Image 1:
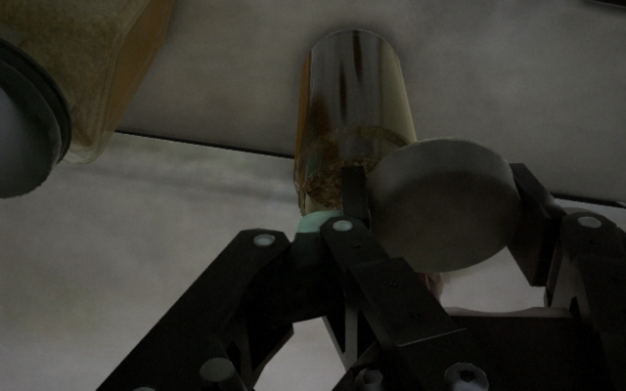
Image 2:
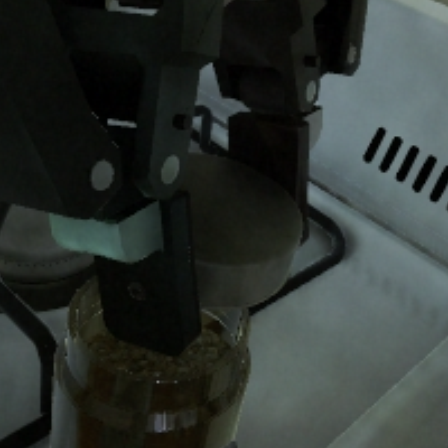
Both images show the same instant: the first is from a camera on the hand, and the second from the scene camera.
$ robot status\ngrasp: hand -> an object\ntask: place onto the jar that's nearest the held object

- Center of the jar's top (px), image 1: [359, 204]
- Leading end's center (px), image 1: [435, 194]
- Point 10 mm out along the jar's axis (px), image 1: [361, 226]
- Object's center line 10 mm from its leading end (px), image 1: [440, 218]
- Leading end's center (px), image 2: [202, 246]
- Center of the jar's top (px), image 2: [162, 313]
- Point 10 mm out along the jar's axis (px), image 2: [167, 279]
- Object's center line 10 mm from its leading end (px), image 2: [210, 214]
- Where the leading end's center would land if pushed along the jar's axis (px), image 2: [201, 255]
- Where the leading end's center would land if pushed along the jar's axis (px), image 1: [433, 188]

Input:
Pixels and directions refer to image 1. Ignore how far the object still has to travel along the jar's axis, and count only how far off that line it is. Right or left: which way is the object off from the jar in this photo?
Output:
It's off to the right.

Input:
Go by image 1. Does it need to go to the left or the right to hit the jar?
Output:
left

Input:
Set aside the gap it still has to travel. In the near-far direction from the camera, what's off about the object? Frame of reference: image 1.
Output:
It's too near the camera.

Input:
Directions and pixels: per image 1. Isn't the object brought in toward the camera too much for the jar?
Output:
Yes

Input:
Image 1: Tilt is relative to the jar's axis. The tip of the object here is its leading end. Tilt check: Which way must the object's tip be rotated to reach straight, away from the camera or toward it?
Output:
The tip must be rotated 4.4° away from the camera.

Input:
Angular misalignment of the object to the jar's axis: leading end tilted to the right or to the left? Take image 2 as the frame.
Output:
Left

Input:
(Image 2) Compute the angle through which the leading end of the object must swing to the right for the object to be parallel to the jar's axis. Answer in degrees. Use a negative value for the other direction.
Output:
4.0

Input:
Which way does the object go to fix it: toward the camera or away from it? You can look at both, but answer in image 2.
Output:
Toward the camera, 22.6 mm.
